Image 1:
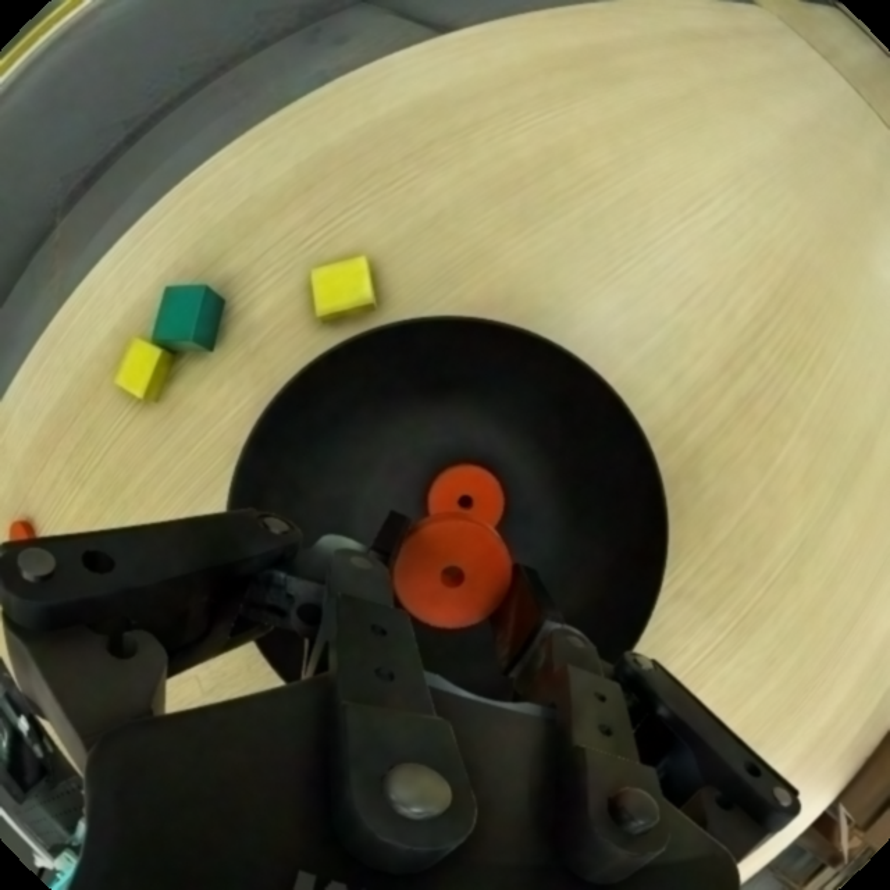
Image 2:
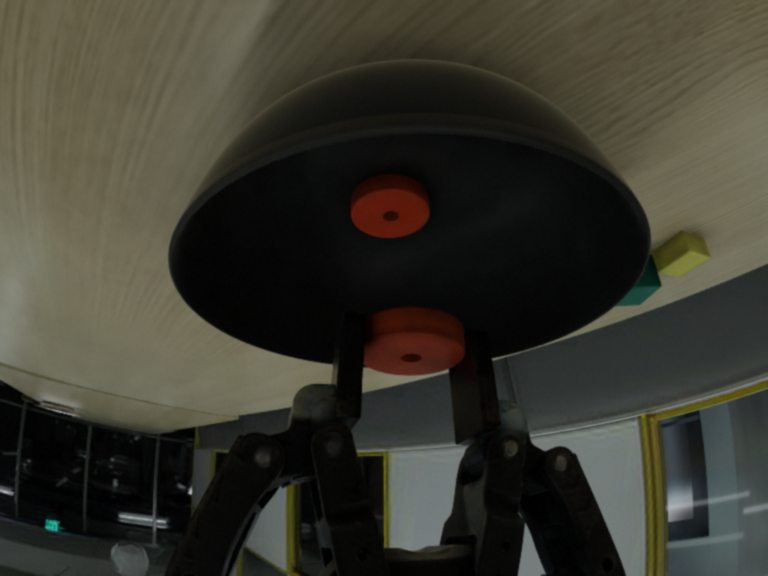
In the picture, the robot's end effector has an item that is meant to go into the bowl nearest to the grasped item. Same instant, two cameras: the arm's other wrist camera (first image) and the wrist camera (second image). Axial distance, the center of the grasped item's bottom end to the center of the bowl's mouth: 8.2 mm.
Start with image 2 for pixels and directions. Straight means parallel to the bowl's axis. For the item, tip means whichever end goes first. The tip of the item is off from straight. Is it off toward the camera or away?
away
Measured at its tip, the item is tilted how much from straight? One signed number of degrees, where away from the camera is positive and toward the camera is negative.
+7°
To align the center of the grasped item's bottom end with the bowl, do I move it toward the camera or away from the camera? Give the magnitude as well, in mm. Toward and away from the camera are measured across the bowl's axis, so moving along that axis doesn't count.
away, 1.5 mm
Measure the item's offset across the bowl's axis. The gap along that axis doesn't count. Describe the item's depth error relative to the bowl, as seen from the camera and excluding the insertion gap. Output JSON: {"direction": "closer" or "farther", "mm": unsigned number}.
{"direction": "closer", "mm": 1.5}
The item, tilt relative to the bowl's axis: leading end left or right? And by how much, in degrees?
right, 1 degree
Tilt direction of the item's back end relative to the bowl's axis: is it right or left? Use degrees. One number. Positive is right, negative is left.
-1
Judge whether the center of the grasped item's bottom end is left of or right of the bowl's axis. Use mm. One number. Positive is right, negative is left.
-0.8
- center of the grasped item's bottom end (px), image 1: (451, 565)
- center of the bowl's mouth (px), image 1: (448, 555)
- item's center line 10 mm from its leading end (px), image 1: (452, 576)
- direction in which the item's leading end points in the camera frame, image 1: [-0.02, -0.06, 1.00]
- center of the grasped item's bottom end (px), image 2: (410, 331)
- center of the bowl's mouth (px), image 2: (412, 311)
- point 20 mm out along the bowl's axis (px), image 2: (414, 364)
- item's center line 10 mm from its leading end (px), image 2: (411, 357)
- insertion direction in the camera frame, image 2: [-0.01, -0.90, 0.43]
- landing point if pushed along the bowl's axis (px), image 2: (410, 309)
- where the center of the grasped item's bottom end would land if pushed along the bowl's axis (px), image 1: (450, 559)
